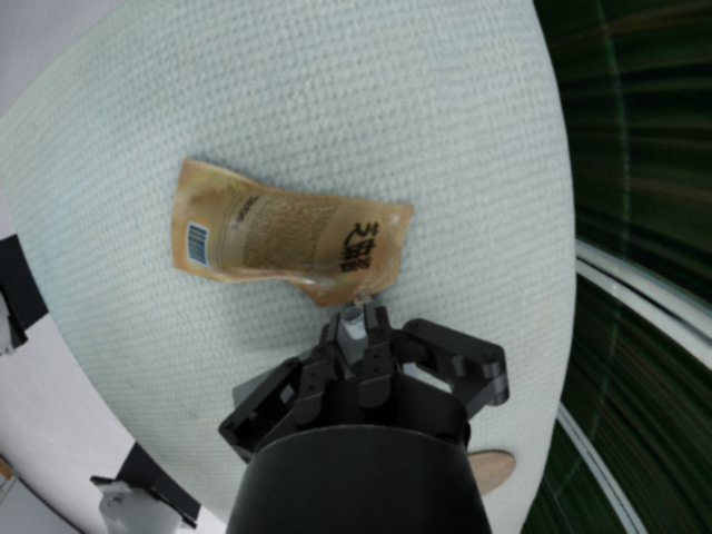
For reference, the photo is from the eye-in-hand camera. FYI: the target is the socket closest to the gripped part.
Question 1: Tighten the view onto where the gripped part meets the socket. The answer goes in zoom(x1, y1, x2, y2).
zoom(310, 290, 430, 410)
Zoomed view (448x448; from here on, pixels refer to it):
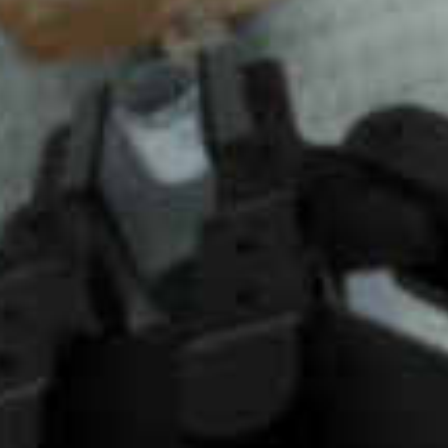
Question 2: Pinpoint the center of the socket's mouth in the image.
(189, 285)
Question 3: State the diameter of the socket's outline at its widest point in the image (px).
90
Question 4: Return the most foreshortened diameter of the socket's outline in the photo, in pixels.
54
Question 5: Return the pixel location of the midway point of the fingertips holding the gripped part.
(175, 129)
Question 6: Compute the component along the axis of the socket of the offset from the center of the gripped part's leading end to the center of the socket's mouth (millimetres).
26.9
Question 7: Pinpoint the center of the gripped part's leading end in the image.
(188, 154)
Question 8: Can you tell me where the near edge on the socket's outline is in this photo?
(199, 311)
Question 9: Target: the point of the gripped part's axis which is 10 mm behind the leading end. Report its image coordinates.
(168, 112)
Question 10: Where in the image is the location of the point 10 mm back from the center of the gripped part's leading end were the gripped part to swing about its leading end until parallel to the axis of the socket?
(169, 108)
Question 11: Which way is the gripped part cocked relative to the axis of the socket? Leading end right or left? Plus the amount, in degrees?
3° right
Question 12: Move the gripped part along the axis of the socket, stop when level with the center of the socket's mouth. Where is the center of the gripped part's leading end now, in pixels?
(234, 266)
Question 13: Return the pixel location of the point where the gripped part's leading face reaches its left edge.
(149, 172)
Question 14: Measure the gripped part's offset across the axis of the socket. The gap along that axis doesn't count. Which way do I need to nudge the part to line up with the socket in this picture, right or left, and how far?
Left, 9.2 mm
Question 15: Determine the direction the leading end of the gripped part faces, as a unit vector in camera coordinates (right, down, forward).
[0.35, 0.83, 0.44]
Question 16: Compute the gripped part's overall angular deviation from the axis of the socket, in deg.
6
